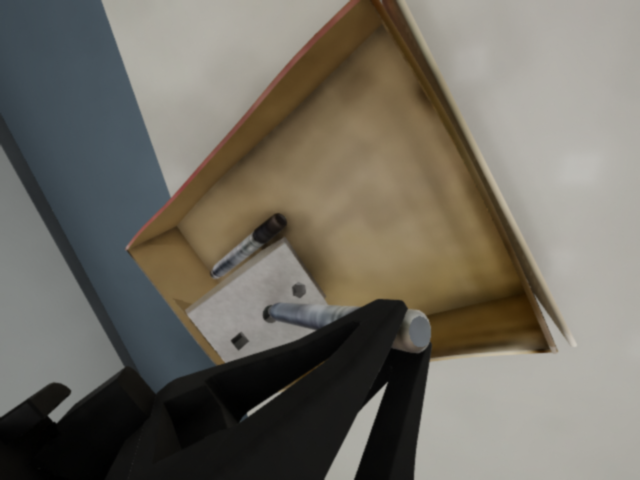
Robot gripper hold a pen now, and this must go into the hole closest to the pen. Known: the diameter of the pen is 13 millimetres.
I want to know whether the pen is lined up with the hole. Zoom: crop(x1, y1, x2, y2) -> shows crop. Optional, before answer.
crop(220, 260, 320, 360)
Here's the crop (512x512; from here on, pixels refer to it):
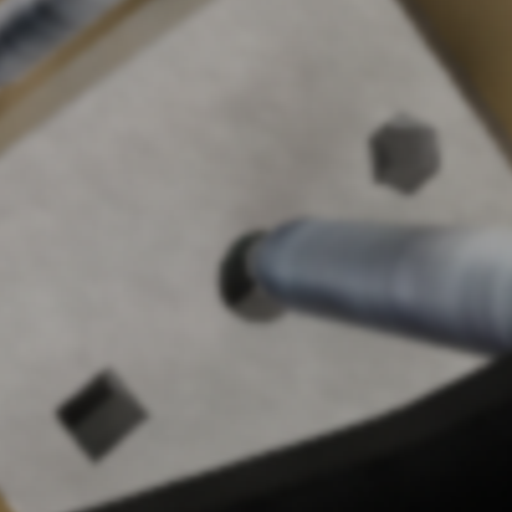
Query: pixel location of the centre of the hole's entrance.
(262, 276)
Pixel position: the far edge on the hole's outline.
(304, 286)
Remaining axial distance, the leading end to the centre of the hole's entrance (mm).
Hard to tell at this size: roughly 3 to 28 mm. A closer look would help.
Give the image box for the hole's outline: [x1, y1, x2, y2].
[218, 230, 305, 323]
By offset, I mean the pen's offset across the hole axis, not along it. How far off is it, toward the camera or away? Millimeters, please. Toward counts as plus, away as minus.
+2.6 mm
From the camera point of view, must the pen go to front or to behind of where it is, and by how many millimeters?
To behind, 2.6 mm
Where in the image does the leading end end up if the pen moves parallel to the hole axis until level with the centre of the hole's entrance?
(251, 256)
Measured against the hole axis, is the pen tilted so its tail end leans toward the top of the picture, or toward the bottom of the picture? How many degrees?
2° up
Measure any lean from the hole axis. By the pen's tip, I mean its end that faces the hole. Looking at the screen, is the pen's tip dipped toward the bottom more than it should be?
Yes
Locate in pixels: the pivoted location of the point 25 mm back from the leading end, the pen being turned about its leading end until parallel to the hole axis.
(323, 273)
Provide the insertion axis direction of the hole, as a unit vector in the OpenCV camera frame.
[-0.45, 0.15, 0.88]
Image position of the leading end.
(267, 260)
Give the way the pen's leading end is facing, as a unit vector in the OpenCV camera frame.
[-0.46, 0.17, 0.87]
